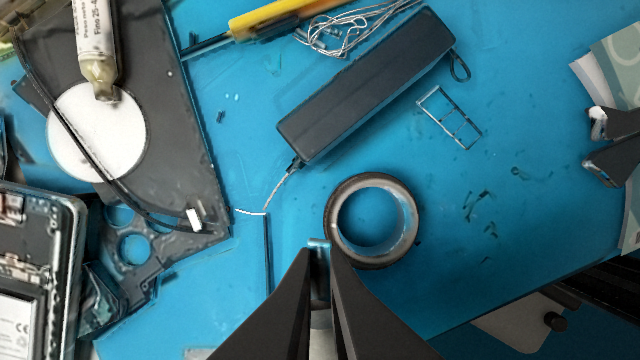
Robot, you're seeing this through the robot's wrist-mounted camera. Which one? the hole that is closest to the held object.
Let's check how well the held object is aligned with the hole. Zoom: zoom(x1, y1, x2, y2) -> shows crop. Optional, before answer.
zoom(240, 200, 380, 340)
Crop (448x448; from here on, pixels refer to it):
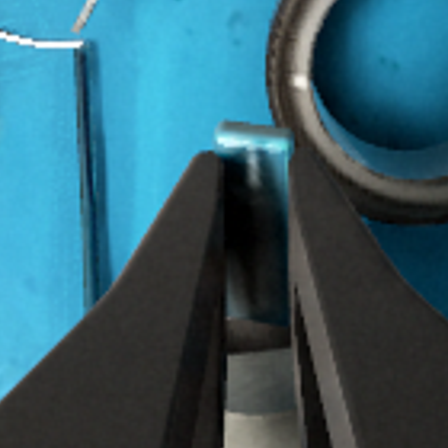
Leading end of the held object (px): (258, 313)
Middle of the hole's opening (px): (264, 332)
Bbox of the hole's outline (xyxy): [221, 310, 308, 355]
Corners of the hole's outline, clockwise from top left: (221, 320), (304, 310), (308, 345), (221, 355)
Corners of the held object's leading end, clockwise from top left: (228, 294), (297, 307), (290, 332), (219, 318)
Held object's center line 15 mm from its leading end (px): (256, 224)
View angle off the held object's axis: 42 degrees
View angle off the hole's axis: 44 degrees
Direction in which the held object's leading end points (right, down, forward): [0.02, 0.90, 0.45]
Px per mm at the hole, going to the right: 7.6
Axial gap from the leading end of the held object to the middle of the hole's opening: 0.55 cm

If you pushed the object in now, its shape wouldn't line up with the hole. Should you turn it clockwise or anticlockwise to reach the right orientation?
Turn it anticlockwise.

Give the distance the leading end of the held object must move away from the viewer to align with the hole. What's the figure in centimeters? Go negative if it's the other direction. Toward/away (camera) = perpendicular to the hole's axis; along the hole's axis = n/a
+0.20

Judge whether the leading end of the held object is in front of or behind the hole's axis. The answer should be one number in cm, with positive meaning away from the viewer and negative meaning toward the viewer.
-0.20

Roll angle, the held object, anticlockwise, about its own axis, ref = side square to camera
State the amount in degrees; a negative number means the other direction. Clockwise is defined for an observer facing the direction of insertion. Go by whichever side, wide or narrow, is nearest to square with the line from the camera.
-16

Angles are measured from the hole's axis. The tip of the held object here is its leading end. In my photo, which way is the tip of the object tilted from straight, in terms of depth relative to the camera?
Away from the camera

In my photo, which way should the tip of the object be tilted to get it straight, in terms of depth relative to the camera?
Toward the camera

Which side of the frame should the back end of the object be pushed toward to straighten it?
Left

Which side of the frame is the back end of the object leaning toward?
Right

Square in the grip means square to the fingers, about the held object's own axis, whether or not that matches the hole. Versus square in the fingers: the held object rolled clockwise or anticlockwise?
Clockwise
